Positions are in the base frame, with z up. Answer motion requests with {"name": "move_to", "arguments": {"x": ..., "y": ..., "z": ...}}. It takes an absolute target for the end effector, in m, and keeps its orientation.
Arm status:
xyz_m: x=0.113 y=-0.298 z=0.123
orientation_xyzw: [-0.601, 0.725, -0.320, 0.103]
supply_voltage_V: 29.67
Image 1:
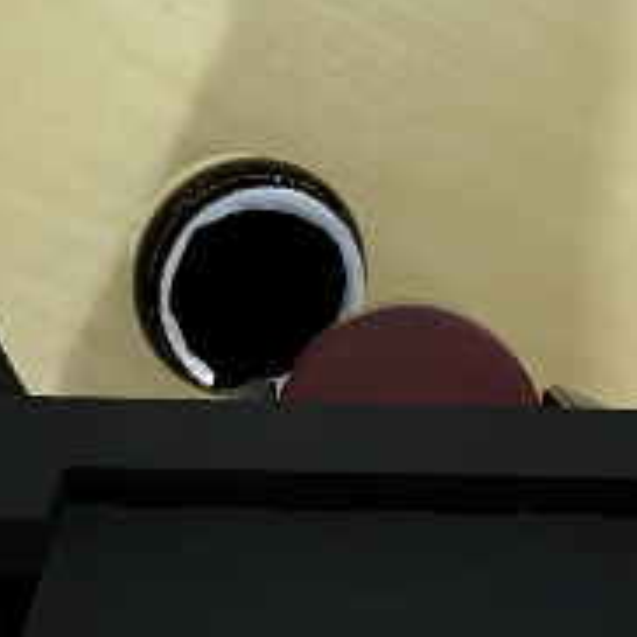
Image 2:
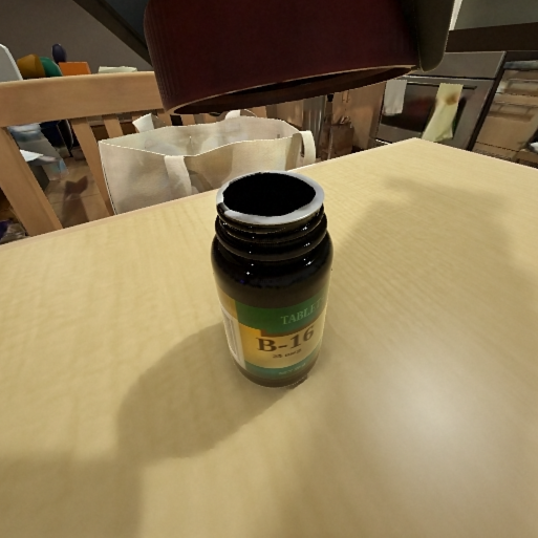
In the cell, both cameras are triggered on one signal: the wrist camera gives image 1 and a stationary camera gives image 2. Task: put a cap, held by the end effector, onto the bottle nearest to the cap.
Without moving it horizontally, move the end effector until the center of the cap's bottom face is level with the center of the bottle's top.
{"name": "move_to", "arguments": {"x": 0.113, "y": -0.298, "z": 0.090}}
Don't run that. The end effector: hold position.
{"name": "move_to", "arguments": {"x": 0.113, "y": -0.298, "z": 0.123}}
